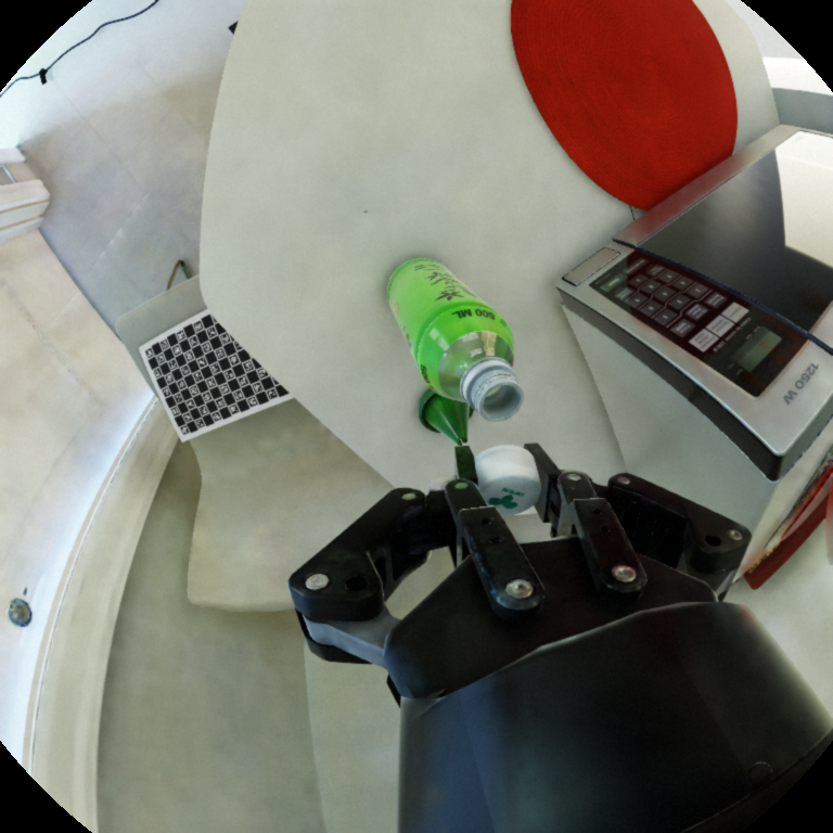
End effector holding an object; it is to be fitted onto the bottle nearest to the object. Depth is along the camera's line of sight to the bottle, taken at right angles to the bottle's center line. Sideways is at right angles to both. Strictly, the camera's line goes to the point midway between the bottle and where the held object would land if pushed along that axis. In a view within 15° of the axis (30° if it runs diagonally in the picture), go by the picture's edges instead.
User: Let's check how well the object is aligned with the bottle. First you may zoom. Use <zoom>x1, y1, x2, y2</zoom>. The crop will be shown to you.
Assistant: <zoom>380, 330, 580, 530</zoom>
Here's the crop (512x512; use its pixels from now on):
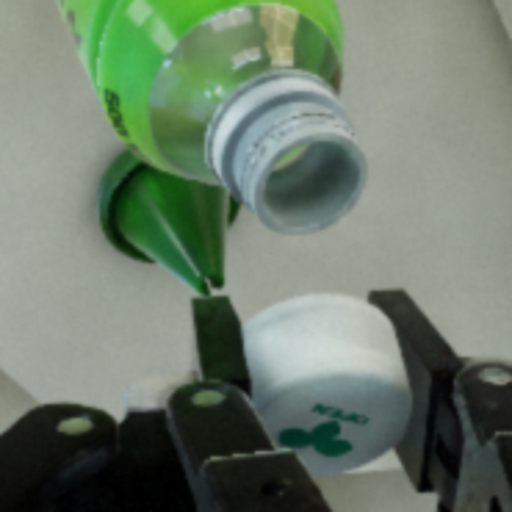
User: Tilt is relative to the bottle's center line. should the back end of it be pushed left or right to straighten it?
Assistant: right
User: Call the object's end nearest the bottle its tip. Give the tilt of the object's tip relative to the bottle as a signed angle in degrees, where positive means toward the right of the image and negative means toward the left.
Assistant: +12°
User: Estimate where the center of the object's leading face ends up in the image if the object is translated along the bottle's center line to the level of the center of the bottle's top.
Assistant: x=243, y=226
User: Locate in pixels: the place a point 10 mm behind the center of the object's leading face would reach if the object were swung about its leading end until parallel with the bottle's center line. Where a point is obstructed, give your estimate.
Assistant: x=333, y=391
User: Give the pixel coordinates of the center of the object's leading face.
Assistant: x=311, y=351
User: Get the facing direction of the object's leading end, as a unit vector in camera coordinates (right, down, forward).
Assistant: [0.01, -0.64, 0.76]
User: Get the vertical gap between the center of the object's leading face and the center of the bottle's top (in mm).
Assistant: 37.0 mm
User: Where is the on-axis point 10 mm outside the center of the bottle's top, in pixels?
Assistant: x=332, y=214
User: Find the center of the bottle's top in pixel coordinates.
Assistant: x=312, y=186
